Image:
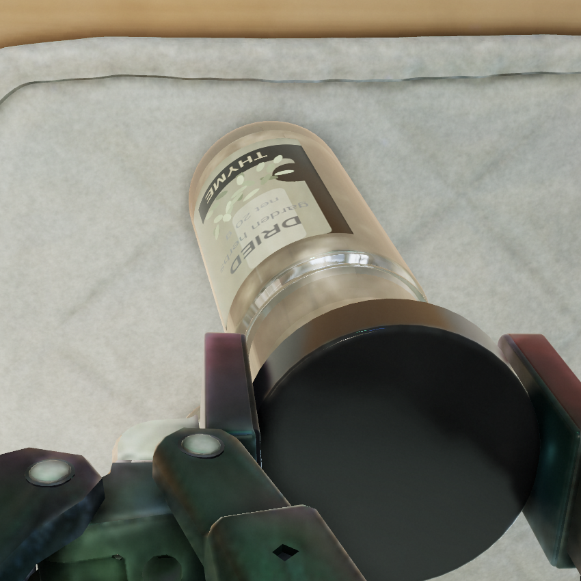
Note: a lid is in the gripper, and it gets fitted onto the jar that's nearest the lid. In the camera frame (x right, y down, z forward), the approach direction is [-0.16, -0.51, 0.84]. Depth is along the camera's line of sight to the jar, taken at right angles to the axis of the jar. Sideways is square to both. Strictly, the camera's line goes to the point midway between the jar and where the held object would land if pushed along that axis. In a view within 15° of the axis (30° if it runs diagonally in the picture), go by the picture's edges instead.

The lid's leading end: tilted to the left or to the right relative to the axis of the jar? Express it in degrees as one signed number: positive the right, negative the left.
+3.1
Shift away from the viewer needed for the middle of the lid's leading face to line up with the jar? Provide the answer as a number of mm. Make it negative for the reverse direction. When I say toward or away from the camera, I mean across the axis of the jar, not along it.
+11
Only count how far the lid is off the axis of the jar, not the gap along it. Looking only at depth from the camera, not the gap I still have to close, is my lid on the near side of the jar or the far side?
It's on the near side.
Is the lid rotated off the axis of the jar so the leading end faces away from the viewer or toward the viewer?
away
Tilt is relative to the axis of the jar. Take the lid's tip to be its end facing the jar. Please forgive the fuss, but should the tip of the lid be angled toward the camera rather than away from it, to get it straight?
Yes
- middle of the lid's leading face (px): (381, 429)
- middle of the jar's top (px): (352, 382)
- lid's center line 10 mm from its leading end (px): (392, 461)
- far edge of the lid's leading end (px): (430, 538)
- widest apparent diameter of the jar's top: 194 px
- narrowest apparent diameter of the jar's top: 154 px
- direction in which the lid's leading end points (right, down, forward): [-0.03, -0.37, 0.93]
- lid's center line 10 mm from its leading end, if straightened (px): (400, 470)
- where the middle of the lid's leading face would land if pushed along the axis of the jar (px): (336, 335)
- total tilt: 11.8°
